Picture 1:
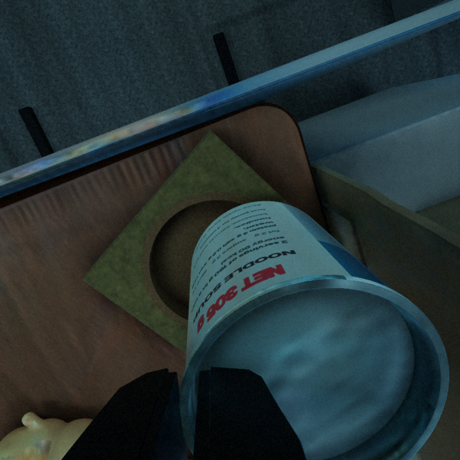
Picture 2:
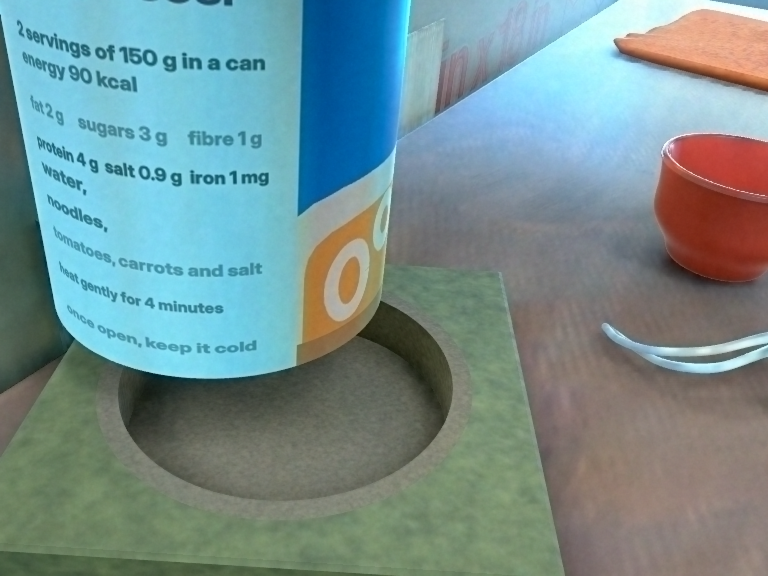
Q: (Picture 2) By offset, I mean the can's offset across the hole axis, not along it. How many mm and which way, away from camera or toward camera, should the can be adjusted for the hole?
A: 15.2 mm toward the camera.
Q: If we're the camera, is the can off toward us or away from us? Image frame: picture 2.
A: away from us
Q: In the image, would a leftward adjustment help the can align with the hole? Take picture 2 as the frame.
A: No
